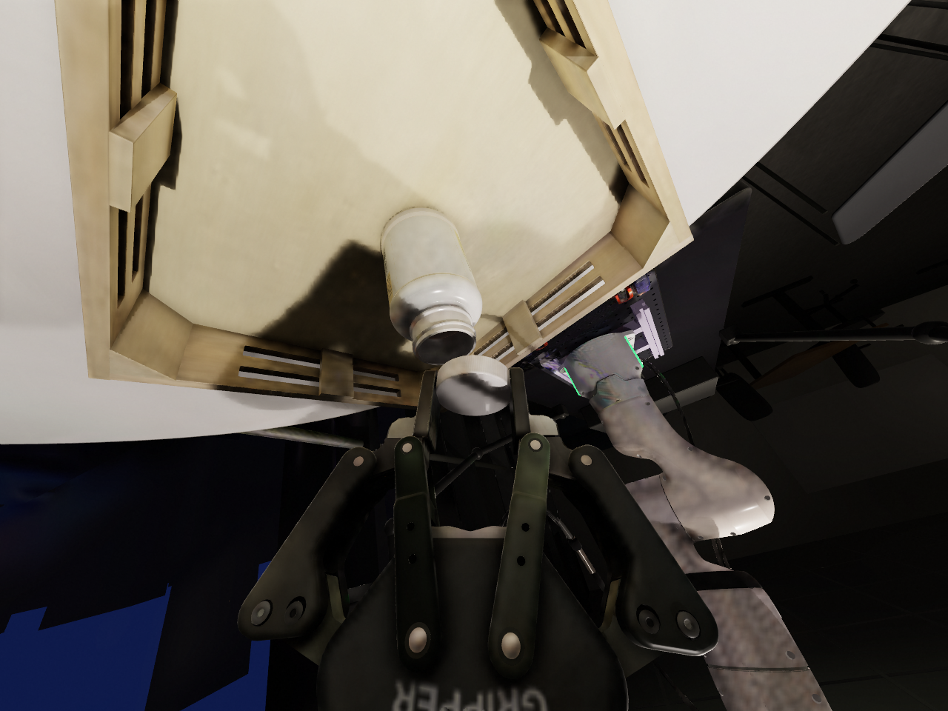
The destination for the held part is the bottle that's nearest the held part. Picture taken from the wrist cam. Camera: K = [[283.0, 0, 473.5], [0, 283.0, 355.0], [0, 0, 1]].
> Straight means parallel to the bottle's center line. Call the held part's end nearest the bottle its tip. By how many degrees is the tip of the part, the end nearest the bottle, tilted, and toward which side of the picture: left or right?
14° to the right
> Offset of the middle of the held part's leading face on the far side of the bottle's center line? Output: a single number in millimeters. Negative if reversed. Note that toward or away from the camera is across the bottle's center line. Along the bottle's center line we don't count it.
5.6
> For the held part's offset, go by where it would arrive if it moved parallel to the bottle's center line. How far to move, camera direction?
5.6 mm toward the camera.
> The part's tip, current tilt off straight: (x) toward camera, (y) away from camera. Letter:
y
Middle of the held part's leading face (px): [474, 379]
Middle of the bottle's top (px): [446, 348]
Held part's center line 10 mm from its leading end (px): [473, 395]
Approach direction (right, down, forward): [-0.25, -0.82, 0.52]
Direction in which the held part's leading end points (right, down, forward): [0.02, -0.74, 0.67]
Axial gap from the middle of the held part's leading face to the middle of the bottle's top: 20.6 mm
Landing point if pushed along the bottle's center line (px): [465, 349]
